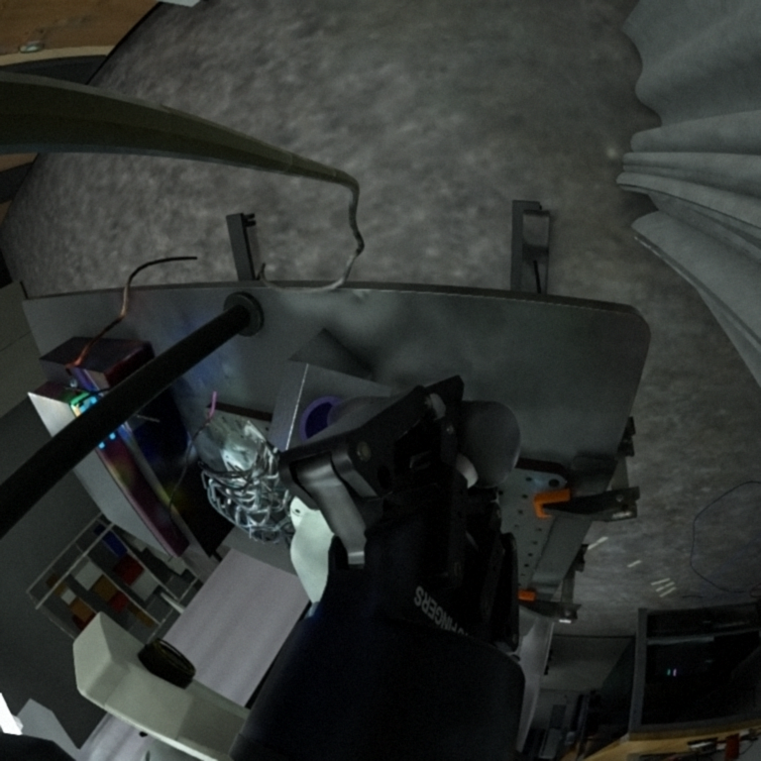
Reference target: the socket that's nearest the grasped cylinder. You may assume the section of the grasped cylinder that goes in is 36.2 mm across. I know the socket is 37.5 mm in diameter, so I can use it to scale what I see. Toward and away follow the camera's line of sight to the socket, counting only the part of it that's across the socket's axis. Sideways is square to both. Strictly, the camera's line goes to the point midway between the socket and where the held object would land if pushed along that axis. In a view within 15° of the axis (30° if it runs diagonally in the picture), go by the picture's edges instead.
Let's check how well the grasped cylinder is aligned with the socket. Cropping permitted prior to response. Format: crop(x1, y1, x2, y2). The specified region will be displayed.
crop(290, 360, 400, 470)
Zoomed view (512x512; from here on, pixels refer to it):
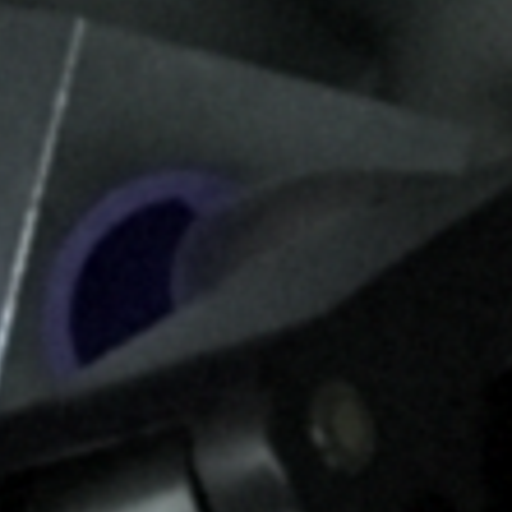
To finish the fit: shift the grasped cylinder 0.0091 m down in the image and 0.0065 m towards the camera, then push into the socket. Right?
No. Swing the grasped cylinder's back end 5 deg down in the image, pivoting on its leading end. Then make that move, and push it straight in.
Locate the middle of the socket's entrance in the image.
(176, 311)
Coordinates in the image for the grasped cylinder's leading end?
(236, 276)
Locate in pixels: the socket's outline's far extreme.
(268, 349)
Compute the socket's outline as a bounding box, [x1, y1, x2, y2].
[69, 198, 277, 422]
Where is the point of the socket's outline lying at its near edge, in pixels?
(79, 270)
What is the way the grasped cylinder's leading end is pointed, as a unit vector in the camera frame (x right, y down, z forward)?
[-0.55, -0.01, 0.84]
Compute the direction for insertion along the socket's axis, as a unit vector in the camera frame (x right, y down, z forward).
[-0.54, -0.09, 0.84]
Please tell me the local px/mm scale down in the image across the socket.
6.1
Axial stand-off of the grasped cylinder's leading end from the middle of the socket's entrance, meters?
0.0023 m
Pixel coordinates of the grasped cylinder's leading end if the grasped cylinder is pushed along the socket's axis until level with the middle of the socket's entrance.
(229, 274)
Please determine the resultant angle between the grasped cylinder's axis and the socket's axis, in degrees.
5
